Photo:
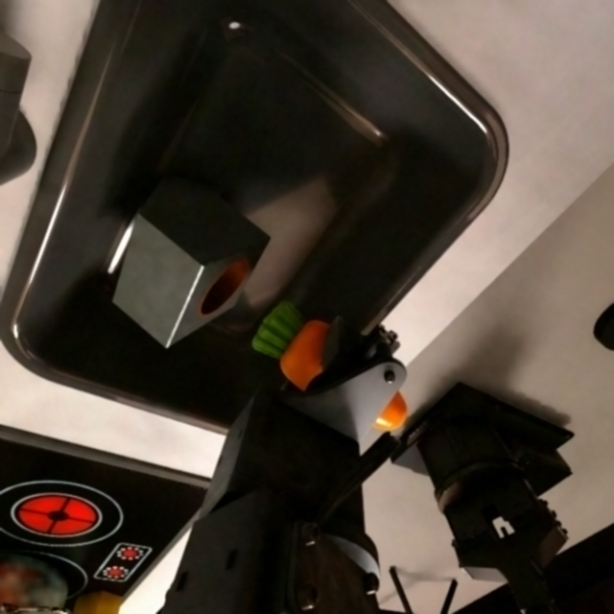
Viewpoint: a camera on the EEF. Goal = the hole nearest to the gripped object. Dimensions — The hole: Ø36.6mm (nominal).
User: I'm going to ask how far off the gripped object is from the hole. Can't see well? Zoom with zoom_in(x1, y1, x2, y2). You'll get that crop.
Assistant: zoom_in(130, 180, 440, 490)
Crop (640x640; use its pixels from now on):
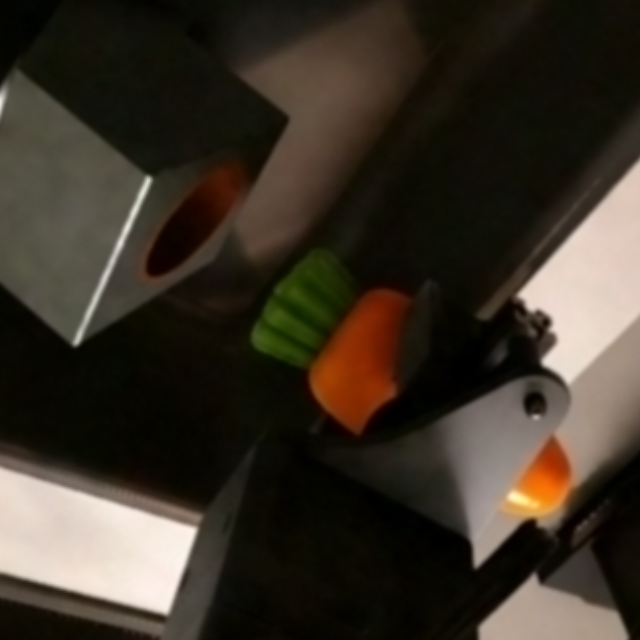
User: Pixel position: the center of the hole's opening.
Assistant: [196, 222]
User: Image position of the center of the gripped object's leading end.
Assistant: [276, 286]
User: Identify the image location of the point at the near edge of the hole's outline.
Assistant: [178, 207]
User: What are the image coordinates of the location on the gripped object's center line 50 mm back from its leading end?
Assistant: [430, 399]
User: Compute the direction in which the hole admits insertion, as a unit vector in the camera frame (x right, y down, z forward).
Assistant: [-0.77, -0.62, 0.11]
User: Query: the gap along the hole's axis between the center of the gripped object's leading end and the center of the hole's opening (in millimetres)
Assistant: 26 mm
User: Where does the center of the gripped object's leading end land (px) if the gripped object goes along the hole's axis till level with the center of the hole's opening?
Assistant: [201, 224]
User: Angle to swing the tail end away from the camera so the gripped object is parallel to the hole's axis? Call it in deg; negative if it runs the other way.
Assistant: -4
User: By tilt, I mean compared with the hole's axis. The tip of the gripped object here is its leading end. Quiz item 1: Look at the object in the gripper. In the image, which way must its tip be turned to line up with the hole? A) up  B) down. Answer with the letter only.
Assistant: A
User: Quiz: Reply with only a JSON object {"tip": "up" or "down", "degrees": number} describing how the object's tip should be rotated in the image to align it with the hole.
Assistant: {"tip": "up", "degrees": 3}
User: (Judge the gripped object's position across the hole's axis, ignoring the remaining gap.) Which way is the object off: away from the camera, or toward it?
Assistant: away
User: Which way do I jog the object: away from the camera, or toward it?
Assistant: toward
